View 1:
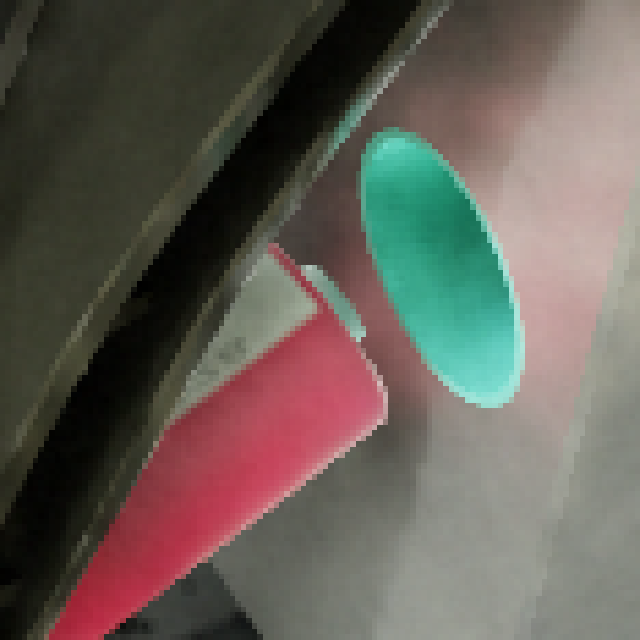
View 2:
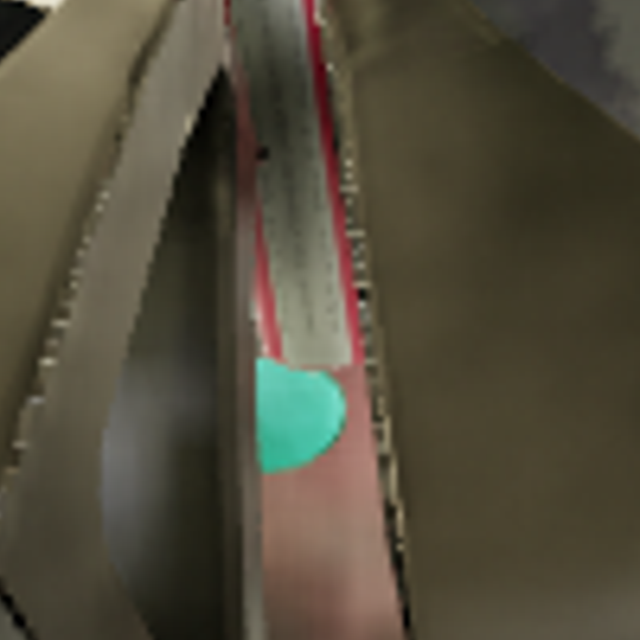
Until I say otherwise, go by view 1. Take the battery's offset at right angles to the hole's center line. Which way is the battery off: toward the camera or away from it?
Away from the camera, 6 mm.
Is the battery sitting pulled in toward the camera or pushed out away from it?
Pushed out away from the camera, 6 mm.
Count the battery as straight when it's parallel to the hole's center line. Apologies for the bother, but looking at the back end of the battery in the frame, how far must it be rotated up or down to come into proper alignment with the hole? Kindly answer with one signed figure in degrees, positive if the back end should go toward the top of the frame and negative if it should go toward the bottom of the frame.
+15°
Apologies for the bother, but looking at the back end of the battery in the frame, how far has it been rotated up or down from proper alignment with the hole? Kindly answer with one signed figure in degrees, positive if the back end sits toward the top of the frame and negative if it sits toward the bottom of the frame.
-15°
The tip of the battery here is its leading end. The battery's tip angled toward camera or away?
toward
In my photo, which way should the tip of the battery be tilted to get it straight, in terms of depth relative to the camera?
Away from the camera
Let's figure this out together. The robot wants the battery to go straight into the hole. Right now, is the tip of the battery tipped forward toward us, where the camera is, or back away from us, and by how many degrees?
Forward toward us, 13 degrees.
